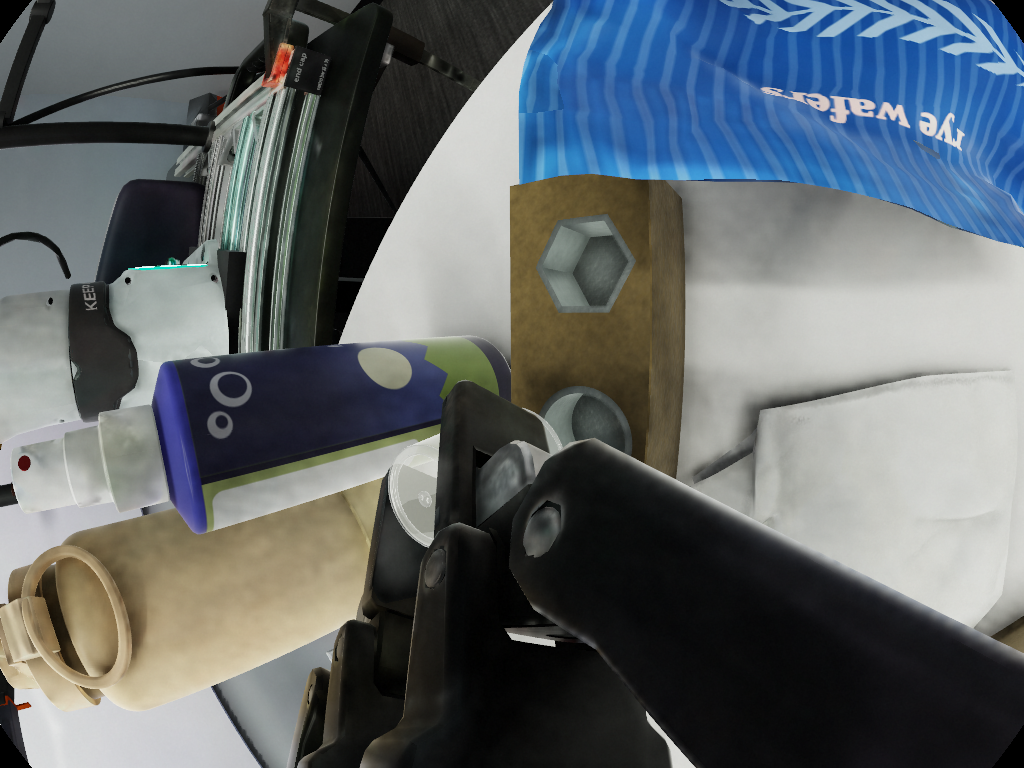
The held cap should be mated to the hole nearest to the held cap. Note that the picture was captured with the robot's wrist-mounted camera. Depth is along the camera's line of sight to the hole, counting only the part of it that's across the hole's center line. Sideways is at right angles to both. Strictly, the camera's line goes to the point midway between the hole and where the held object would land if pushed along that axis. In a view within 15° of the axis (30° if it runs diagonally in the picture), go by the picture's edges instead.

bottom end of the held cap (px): (515, 461)
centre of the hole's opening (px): (581, 440)
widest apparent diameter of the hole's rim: 94 px
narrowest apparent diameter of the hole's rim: 81 px
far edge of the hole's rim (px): (546, 456)
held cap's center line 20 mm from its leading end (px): (466, 482)
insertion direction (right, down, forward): [0.59, -0.12, 0.80]
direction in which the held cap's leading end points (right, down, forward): [0.53, -0.07, 0.85]
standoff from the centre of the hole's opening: 30 mm
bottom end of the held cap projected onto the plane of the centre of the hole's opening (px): (573, 435)
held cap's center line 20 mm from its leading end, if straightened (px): (460, 485)
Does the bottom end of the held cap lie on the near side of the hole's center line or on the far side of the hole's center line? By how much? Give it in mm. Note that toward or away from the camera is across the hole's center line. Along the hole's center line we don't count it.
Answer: 2 mm to the far side
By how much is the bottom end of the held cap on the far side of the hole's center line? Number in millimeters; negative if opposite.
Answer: 2
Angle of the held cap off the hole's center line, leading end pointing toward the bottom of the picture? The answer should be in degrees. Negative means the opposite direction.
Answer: 0
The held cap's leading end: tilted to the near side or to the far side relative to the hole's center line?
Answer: far side
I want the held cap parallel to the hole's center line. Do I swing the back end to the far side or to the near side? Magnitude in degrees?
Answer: 6° to the far side
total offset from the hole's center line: 3 mm
